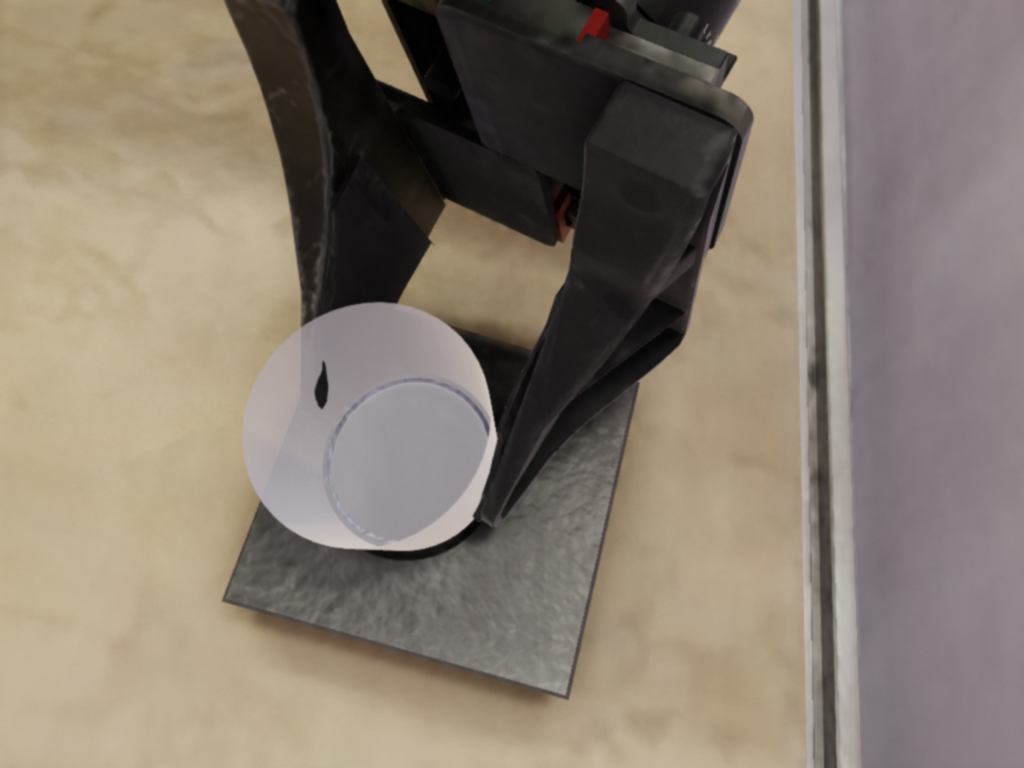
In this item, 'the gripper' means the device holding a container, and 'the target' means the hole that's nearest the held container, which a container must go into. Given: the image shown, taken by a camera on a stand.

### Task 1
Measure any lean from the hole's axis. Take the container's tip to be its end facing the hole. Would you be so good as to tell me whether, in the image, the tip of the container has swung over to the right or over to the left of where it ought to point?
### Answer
It has swung 14° over to the right.

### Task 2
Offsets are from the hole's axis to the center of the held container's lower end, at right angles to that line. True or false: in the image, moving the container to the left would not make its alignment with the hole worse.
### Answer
True

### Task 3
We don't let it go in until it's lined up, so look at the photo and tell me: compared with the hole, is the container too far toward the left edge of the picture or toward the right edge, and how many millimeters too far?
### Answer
Toward the right edge, 0.6 mm
